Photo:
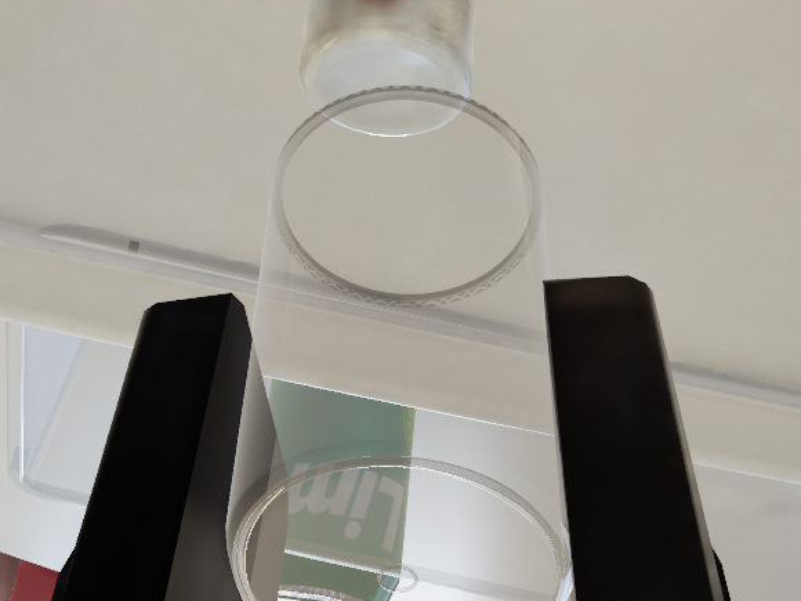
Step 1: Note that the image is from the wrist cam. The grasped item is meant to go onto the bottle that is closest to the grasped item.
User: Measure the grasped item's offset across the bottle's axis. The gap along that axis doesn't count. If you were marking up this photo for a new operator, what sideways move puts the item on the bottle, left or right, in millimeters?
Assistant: Left, 3.1 mm
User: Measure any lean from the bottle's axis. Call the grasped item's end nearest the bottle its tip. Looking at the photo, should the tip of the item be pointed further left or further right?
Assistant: It should be pointed further right.
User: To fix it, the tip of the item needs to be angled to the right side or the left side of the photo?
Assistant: It needs to be angled to the right side.
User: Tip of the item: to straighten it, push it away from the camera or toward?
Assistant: Toward
